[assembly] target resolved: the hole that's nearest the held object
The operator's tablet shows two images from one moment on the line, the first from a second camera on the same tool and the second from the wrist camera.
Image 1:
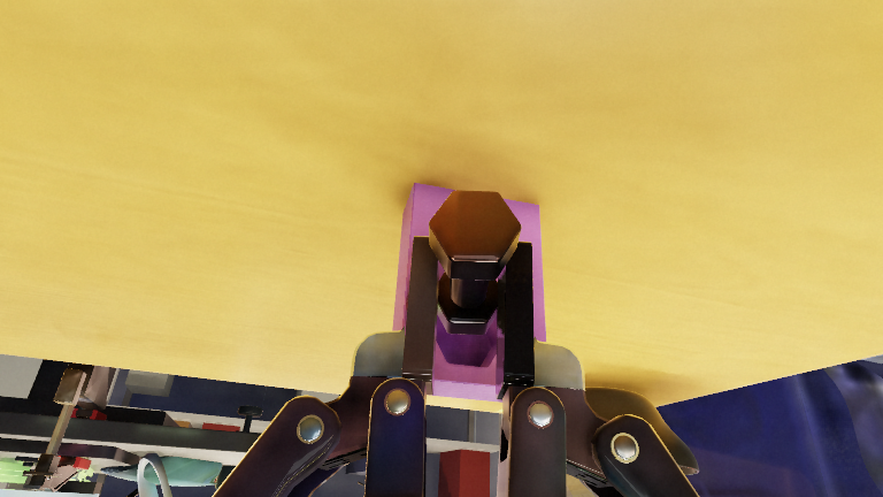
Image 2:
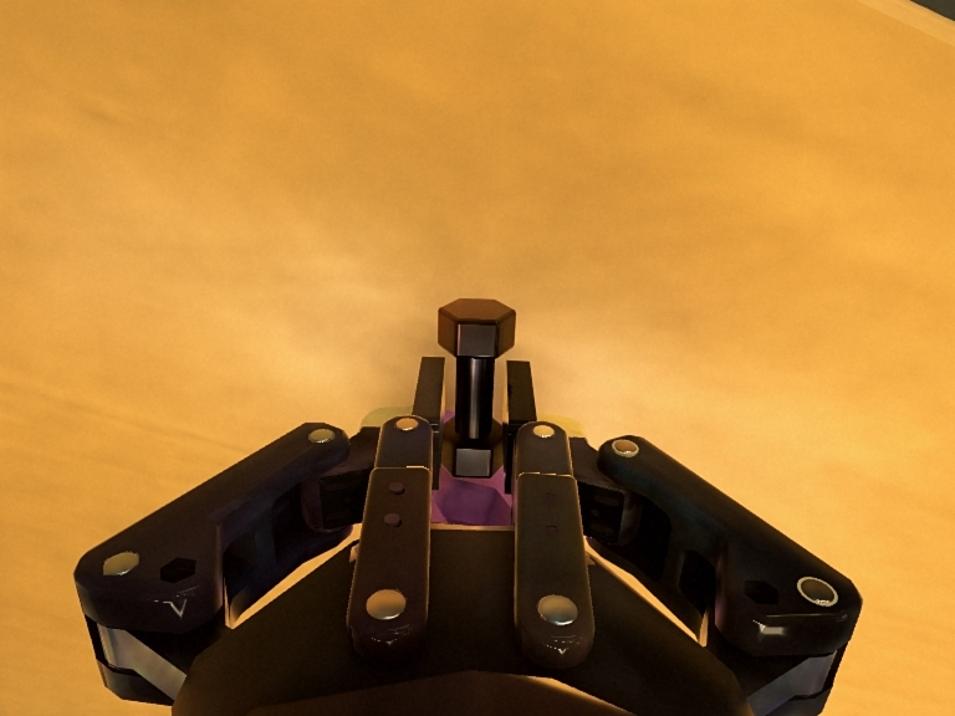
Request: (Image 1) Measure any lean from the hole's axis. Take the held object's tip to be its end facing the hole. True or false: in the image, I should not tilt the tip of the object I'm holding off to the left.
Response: False
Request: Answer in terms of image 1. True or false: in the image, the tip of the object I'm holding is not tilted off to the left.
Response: True
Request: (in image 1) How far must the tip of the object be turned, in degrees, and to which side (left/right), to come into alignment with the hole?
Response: 14 degrees, left
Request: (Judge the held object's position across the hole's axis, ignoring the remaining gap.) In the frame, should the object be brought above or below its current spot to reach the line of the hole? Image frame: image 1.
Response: Below
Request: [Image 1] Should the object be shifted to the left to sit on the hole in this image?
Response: No
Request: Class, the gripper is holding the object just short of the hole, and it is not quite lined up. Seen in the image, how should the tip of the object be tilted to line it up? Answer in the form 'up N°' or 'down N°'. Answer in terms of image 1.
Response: up 3°
